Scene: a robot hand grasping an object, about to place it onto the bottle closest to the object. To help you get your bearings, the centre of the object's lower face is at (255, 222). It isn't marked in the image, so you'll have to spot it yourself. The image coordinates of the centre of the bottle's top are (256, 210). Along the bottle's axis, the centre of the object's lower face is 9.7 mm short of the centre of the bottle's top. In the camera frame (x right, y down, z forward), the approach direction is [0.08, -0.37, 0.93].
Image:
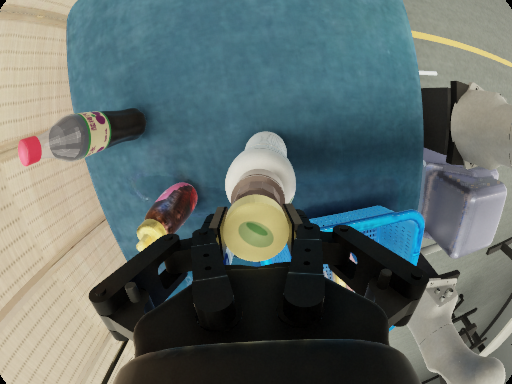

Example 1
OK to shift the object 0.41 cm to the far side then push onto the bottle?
No. That move goes the wrong way. Swing the object's back end 4.8 degrees left and 6.6 degrees to the far side, pivoting on its leading end. Shift the object 0.41 cm to the near side. Then guide it straight on.
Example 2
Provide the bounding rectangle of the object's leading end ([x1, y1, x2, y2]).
[225, 193, 285, 248]
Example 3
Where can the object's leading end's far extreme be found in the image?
(251, 248)
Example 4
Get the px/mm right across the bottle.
1.4
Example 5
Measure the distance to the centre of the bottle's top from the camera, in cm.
15.2 cm
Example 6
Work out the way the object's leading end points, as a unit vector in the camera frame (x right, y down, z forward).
[-0.02, -0.27, 0.96]
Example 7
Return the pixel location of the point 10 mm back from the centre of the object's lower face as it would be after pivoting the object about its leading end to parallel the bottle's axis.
(254, 230)
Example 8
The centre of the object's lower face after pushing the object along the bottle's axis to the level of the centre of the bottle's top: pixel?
(256, 215)
